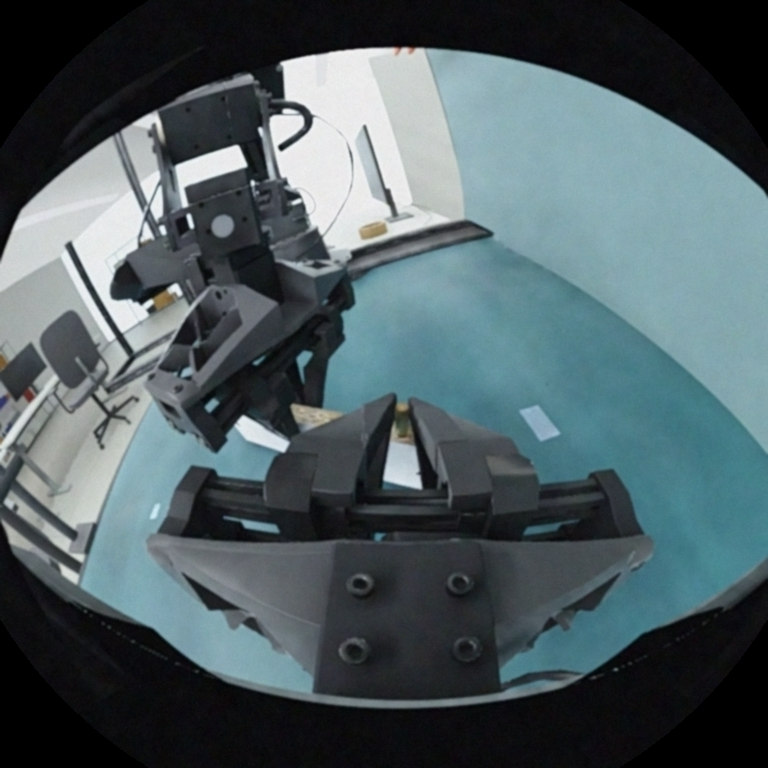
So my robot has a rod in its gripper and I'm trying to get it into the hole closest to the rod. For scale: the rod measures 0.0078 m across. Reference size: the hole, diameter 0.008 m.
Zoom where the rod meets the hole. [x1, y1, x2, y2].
[350, 370, 450, 470]
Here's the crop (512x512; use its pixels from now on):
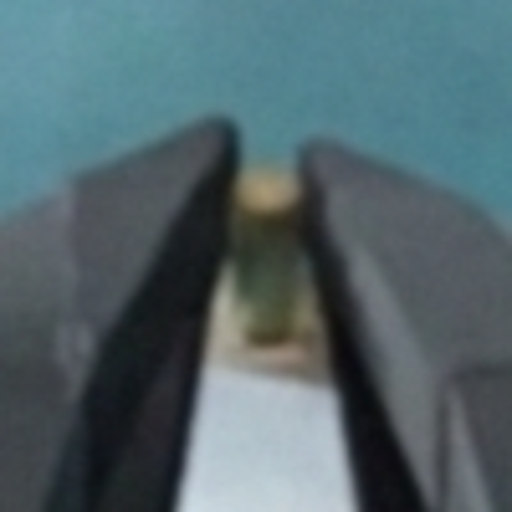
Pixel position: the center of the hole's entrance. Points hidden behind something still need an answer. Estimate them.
(273, 323)
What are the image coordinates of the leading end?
(264, 312)
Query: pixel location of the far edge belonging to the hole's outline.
(264, 299)
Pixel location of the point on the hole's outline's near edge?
(282, 348)
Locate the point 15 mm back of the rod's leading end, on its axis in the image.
(266, 239)
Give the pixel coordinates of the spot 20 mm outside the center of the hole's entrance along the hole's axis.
(230, 204)
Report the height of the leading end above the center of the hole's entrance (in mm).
4.2
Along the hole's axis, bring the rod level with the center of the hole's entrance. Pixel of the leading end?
(272, 335)
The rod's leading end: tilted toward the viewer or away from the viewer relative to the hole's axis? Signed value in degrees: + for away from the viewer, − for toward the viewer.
14
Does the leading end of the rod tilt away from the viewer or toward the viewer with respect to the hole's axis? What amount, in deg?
14° away
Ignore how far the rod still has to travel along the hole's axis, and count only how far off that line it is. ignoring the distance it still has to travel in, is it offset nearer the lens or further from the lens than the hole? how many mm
nearer the lens, 1.7 mm
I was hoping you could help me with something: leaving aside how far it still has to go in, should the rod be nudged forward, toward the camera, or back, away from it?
back
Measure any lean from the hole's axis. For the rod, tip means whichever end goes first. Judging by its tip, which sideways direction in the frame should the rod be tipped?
Right
